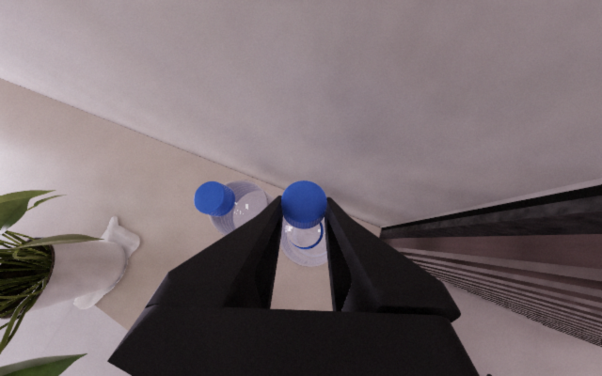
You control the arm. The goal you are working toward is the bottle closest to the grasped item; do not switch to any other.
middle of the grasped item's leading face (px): (303, 207)
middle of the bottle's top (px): (303, 229)
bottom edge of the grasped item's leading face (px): (304, 229)
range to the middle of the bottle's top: 13.6 cm
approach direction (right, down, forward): [0.13, 0.28, 0.95]
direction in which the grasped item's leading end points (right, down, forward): [0.00, 0.47, 0.88]
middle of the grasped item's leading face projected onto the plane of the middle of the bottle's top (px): (306, 211)
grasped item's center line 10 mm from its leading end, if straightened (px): (302, 204)
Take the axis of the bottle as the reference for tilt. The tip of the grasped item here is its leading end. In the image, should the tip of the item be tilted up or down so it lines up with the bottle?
up
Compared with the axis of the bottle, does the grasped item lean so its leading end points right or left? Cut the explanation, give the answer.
left
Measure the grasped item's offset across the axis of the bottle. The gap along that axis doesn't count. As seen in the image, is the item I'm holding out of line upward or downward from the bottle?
upward
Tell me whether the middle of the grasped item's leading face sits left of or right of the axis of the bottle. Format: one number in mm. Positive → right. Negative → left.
2.5
